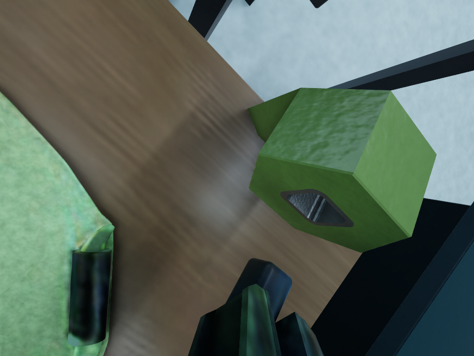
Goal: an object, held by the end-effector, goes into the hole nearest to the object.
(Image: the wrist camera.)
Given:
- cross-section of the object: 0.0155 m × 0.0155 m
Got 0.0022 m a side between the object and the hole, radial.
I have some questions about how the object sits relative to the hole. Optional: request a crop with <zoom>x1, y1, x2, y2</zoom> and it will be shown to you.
<zoom>220, 170, 400, 350</zoom>
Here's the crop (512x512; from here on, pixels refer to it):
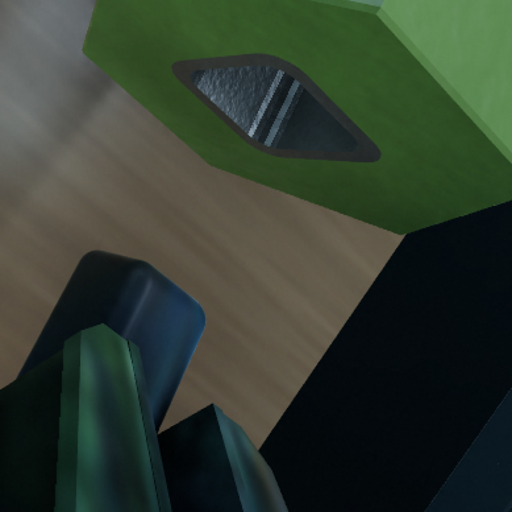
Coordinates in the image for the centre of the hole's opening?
[270, 110]
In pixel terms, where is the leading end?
[149, 275]
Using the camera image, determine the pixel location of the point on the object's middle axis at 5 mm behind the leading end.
[133, 307]
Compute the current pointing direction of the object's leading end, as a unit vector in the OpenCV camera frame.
[0.50, -0.77, 0.40]
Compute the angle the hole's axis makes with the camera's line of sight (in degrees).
65 degrees
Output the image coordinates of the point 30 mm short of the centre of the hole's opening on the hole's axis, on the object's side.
[176, 302]
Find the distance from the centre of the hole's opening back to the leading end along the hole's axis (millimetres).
26.9 mm
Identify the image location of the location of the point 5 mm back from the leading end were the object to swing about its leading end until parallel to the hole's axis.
[133, 307]
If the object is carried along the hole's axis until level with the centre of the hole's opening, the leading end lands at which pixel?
[228, 119]
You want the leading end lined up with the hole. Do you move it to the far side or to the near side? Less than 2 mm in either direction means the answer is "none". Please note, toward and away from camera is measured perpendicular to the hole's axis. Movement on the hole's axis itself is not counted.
Near side
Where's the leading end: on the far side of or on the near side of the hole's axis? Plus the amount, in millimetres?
Far side, 9.8 mm
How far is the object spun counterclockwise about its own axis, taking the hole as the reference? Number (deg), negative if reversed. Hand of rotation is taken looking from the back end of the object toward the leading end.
-1
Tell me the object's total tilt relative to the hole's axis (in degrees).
1 degree
